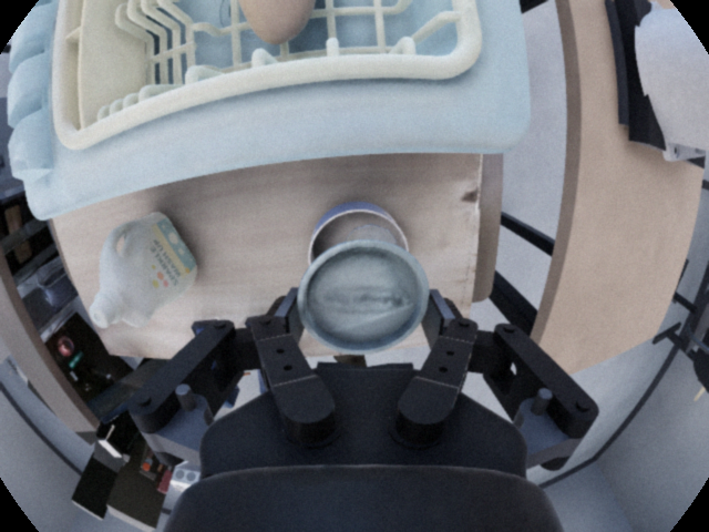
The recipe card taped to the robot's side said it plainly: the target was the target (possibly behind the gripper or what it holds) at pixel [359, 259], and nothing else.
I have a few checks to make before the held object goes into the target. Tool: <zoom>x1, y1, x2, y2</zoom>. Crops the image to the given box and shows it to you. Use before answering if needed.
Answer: <zoom>240, 190, 430, 380</zoom>
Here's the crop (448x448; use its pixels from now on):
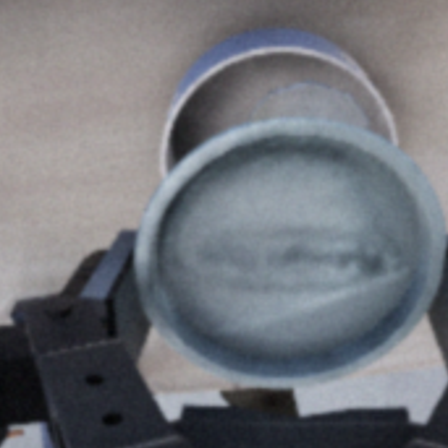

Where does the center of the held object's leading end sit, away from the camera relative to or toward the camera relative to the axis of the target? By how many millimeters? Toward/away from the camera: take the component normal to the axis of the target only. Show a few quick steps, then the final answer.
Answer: Leading end at (289, 250), target at (280, 163)
Gap along the axis ≈ 34.3 mm
Pushed straight in, it lands at (278, 183)
Its miss has a component of 19.2 px away from the camera
Scale that way ≈ 3.48 px/mm
Offset = 19.2 / 3.48 = 5.5 mm
Answer: 5.5 mm away

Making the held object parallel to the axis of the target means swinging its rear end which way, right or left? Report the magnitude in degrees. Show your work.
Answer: Leading end at (289, 250)
10 mm back along its center line: (295, 274)
If it were straight, that would be at (294, 274)
The difference has a component of 1.1 px right
At about 4.91 px/mm, that's 1.1 / 4.91 = 0.2 mm
Its rear end leans asin(0.2 / 10) = 1° that way, so its leading end points left
Answer: 1° left

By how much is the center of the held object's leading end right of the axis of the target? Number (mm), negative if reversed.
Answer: -1.6

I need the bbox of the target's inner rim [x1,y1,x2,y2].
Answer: [167, 52, 393, 259]

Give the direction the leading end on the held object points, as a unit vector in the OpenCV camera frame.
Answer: [-0.08, -0.40, 0.91]

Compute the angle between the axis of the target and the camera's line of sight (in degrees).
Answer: 24

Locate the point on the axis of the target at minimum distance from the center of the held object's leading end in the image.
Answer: (293, 226)
